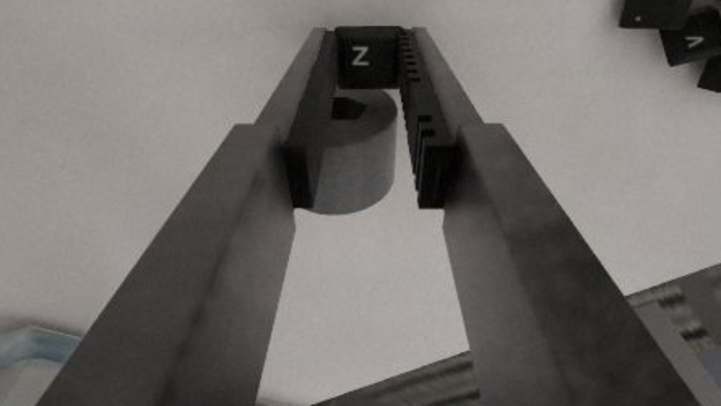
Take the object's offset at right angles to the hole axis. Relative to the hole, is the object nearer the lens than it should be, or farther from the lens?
Farther
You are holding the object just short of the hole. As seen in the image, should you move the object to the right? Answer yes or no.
No
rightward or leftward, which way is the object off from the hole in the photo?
rightward
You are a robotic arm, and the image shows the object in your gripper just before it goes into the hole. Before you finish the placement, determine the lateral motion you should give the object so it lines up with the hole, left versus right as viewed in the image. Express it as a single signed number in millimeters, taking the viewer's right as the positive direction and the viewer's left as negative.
-10 mm
